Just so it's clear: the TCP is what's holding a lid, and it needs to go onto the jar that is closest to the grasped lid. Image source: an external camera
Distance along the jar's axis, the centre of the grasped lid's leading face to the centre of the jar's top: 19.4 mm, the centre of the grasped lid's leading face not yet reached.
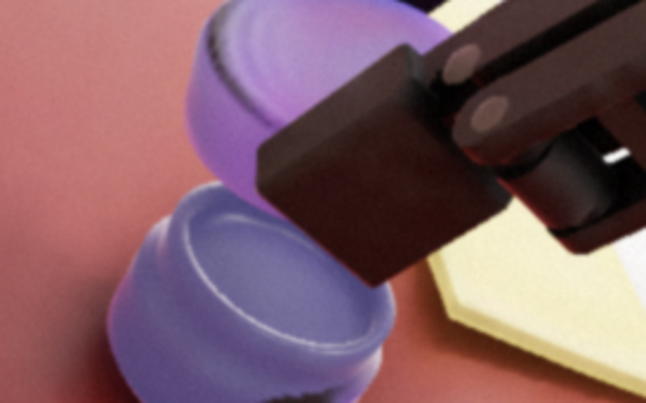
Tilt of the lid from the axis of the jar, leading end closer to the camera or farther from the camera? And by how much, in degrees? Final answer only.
9.6° farther
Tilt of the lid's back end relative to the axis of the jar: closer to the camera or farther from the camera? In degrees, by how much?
9.6° closer
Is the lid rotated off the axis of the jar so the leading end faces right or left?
right
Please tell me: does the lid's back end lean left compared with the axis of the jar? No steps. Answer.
yes
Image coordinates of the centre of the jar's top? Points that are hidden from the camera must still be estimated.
(287, 262)
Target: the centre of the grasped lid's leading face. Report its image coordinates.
(330, 133)
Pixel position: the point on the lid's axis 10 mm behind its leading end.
(351, 64)
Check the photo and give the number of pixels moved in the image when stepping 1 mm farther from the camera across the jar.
4.4
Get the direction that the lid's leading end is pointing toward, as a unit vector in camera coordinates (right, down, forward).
[-0.24, 0.77, 0.59]
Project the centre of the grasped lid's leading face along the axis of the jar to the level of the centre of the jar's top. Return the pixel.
(260, 251)
